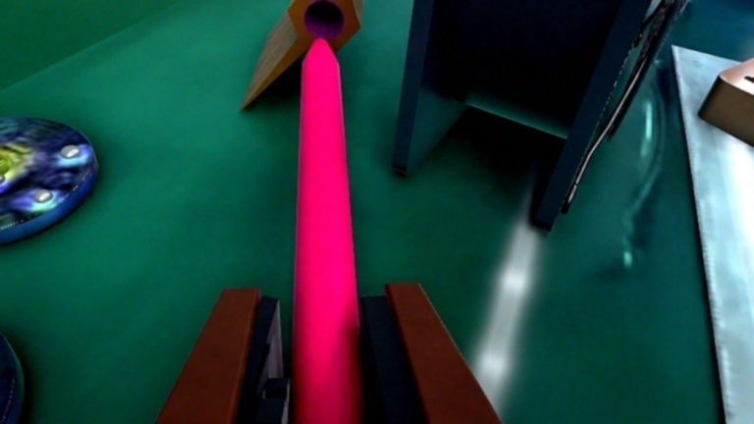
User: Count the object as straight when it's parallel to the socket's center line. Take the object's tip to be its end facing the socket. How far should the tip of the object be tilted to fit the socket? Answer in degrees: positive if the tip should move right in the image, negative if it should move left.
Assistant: +5°
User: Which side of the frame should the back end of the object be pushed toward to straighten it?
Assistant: Left
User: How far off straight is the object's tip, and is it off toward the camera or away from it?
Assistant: 3°, away from the camera
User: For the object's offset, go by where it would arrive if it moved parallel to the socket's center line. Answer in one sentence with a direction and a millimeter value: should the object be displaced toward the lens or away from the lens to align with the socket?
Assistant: It should be displaced 6 mm toward the lens.
